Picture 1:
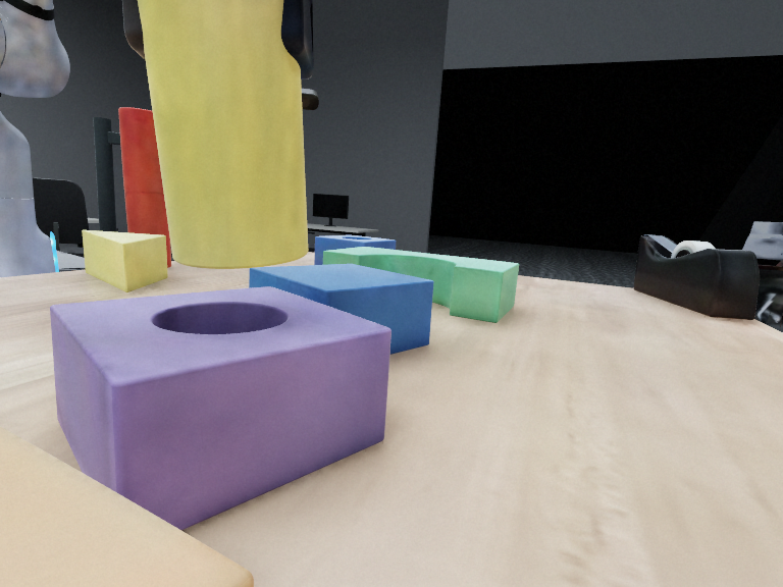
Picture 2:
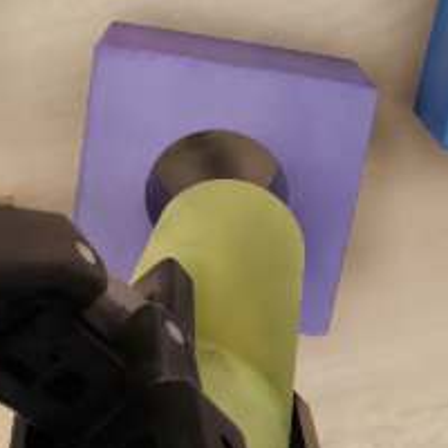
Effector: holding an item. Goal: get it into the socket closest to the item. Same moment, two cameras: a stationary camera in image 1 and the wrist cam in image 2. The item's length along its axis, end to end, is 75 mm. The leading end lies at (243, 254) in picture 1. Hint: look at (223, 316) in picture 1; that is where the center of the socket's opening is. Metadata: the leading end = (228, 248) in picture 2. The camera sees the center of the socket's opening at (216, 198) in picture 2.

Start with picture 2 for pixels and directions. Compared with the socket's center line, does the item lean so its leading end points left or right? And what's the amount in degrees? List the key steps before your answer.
Leading end at (228, 248)
50 mm back along its center line: (200, 357)
If it were straight, that would be at (231, 353)
The difference has a component of 30.5 px left
At about 5.0 px/mm, that's 30.5 / 5.0 = 6.1 mm
Its tail end leans asin(6.1 / 50) = 7° that way, so its leading end points right
Answer: Right, 7°
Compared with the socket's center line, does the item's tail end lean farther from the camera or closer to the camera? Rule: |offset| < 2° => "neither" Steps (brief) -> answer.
Leading end at (228, 248)
50 mm back along its center line: (200, 357)
If it were straight, that would be at (231, 353)
The difference has a component of 4.8 px farther from the camera
At about 4.46 px/mm, that's 4.8 / 4.46 = 1.1 mm
Its tail end leans asin(1.1 / 50) = 1° that way, so its leading end points closer to the camera
Answer: neither
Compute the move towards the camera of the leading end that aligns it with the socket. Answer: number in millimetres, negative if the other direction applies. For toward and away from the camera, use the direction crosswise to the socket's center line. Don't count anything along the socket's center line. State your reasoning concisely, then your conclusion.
Picture 2: leading end at (228, 248), socket at (216, 198)
Picture 1: leading end at (243, 254), socket at (223, 316)
Let g be the gap along the axis, d the offset away from picture 2's camera, and s the offset to the right in picture 2
s ≈ 3.1 mm
In picture 2 it looks 12.6 mm out along the axis: 0.36 g + 0.93 d - 0.02 s = 12.6
In picture 1 it looks 18.4 mm out along the axis: 0.97 g - 0.2 d + 0.13 s = 18.4
Solving: g = 19.8 mm, d = 6.0 mm
Answer: 6.0
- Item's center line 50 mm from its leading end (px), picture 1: (227, 70)
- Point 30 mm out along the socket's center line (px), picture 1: (223, 218)
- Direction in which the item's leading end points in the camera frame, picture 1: [-0.01, 0.96, 0.29]
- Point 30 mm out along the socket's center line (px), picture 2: (216, 243)
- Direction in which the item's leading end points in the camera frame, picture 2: [0.13, -0.28, 0.95]
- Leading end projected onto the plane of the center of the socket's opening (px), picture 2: (228, 218)
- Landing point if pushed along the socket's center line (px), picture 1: (243, 318)
